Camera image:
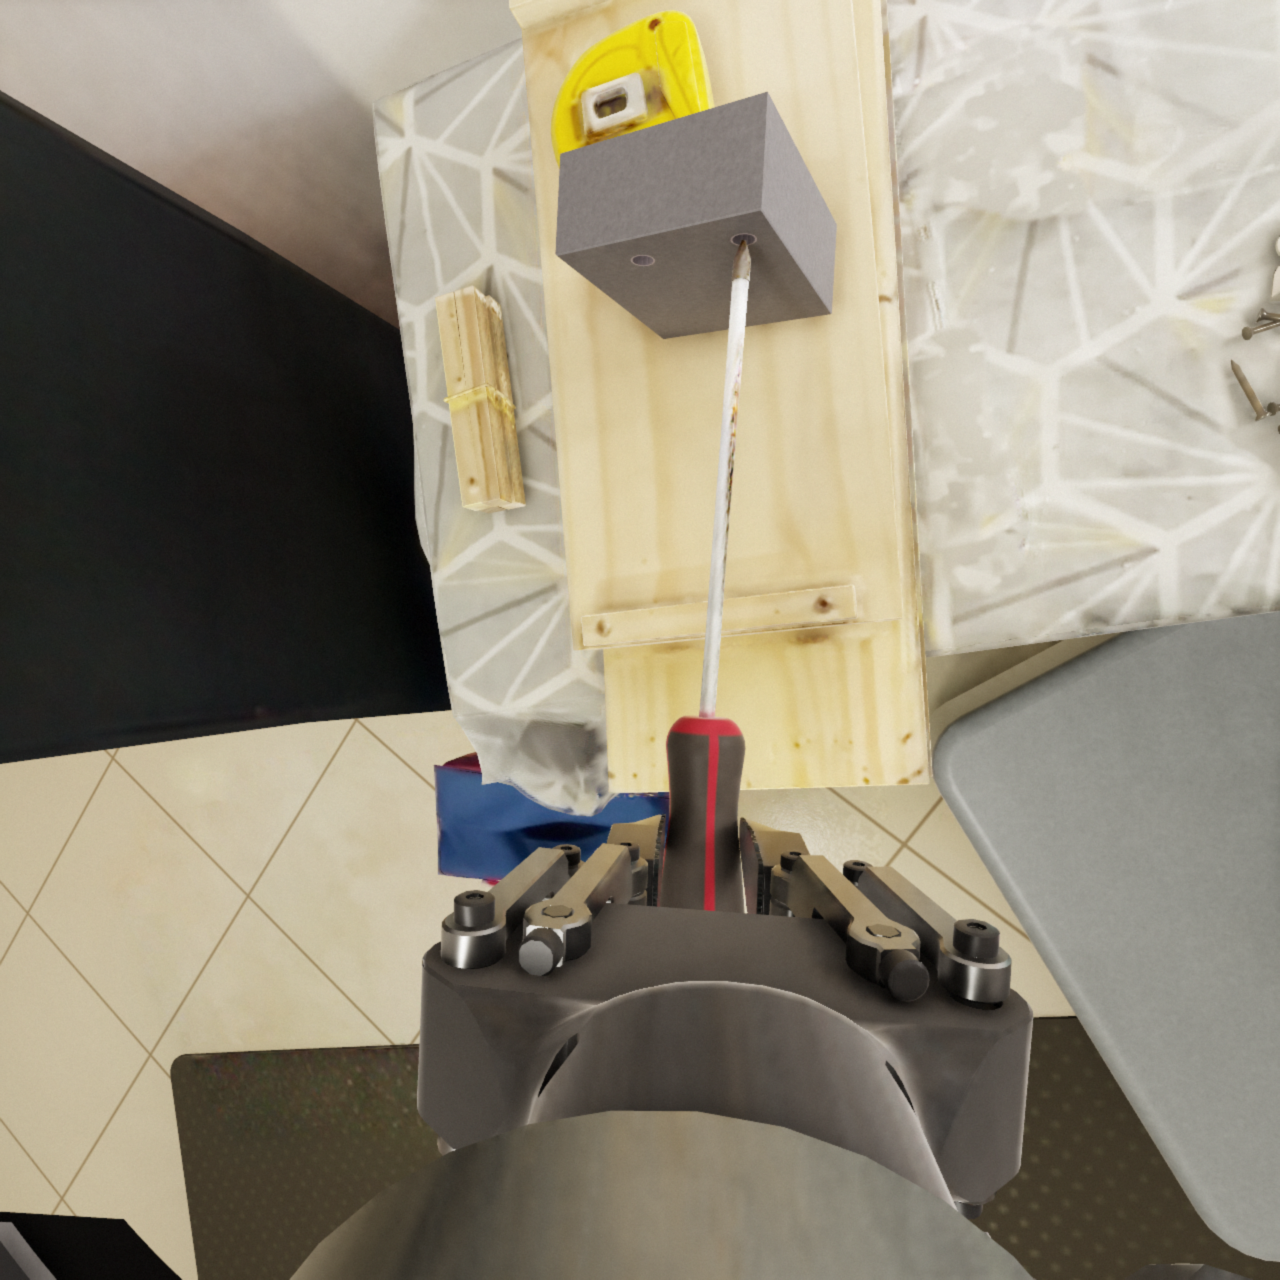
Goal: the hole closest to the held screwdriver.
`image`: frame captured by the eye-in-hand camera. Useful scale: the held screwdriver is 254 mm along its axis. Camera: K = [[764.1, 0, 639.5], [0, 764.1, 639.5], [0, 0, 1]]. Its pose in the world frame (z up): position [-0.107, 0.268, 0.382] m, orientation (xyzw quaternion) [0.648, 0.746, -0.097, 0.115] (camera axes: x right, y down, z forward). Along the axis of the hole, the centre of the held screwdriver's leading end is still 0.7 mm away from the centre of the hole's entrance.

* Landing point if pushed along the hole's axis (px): (743, 238)
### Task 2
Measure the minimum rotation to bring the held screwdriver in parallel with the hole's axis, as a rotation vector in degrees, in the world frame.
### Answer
[0, 3, -1]
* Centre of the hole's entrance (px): (743, 239)
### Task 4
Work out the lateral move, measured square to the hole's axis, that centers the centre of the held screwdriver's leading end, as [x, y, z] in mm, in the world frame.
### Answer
[0.0, -0.1, -0.4]
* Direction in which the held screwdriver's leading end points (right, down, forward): [0.05, -1.00, 0.03]
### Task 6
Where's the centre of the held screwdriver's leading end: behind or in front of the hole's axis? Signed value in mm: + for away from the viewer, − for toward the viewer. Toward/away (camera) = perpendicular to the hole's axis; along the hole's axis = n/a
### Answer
-0.4
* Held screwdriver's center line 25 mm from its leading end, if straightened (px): (738, 324)
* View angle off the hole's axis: 63 degrees
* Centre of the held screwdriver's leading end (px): (743, 241)
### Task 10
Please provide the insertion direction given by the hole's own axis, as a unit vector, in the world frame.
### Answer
[-1.00, -0.09, 0.00]
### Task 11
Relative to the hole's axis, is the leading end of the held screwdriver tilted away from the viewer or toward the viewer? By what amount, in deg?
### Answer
3 degrees away
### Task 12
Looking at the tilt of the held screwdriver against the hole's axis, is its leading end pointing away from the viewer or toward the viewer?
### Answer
Away
